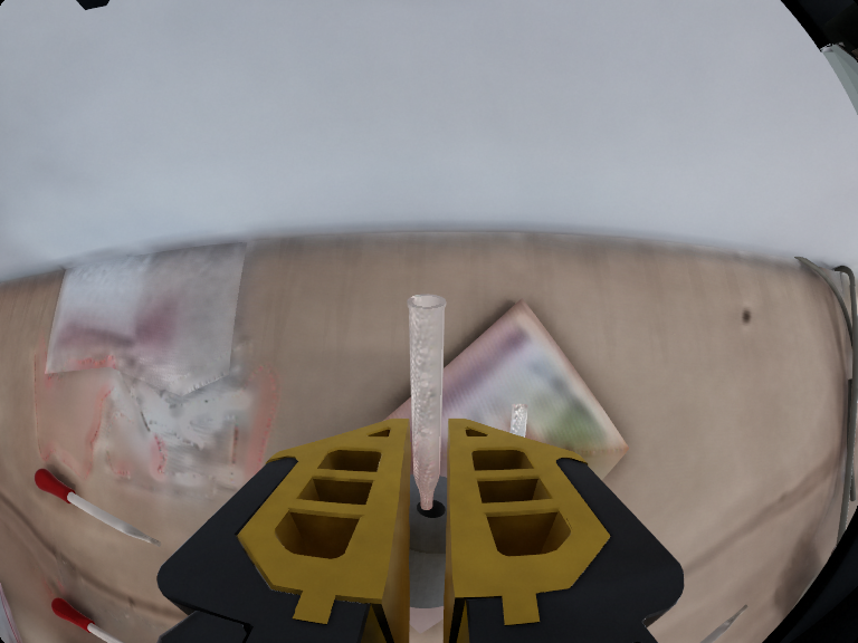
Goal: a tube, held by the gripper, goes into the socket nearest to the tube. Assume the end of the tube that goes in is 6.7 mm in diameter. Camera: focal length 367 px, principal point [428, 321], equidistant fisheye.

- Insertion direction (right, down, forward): [-0.12, 0.97, 0.21]
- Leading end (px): [426, 505]
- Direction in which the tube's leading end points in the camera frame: [0.00, 0.90, 0.43]
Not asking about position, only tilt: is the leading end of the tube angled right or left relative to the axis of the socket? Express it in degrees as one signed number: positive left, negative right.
-5
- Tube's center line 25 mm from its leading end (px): [426, 445]
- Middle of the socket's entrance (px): [431, 508]
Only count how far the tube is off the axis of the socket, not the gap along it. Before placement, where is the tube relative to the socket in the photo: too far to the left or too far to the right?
It's too far to the left.
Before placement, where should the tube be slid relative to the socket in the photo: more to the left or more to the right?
It should be slid more to the right.
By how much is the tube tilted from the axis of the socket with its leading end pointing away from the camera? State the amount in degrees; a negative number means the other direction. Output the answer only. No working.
14
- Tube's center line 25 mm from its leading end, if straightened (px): [438, 432]
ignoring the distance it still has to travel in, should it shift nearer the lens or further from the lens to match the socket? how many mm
further from the lens, 2 mm
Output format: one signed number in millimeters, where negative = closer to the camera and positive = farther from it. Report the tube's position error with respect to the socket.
-2
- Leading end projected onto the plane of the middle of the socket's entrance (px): [425, 511]
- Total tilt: 15 deg
